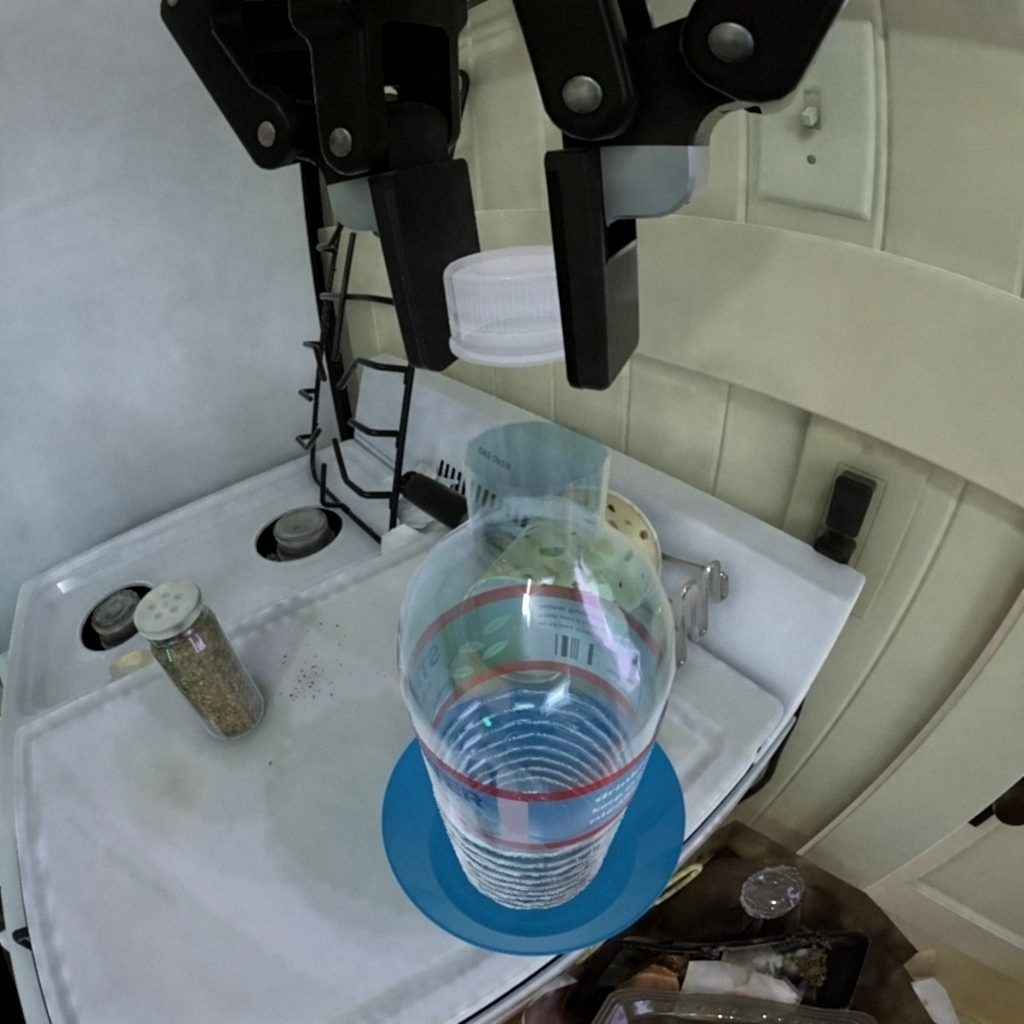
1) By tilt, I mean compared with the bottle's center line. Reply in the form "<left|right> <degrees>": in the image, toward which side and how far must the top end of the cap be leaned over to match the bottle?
right 3
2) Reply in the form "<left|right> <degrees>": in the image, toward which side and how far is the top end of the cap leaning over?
left 3
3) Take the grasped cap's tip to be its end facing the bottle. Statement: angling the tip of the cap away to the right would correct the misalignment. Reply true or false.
false
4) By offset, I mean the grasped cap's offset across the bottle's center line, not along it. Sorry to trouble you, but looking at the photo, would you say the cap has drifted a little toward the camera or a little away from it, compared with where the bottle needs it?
away
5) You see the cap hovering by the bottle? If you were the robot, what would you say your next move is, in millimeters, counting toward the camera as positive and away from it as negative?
+16.9 mm
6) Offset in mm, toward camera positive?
-16.9 mm
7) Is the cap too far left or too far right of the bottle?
left
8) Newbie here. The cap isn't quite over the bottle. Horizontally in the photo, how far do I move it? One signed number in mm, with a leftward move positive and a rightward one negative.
-1.1 mm
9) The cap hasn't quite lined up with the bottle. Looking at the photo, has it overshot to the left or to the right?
It has overshot to the left.
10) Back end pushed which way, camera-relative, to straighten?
Away from the camera.
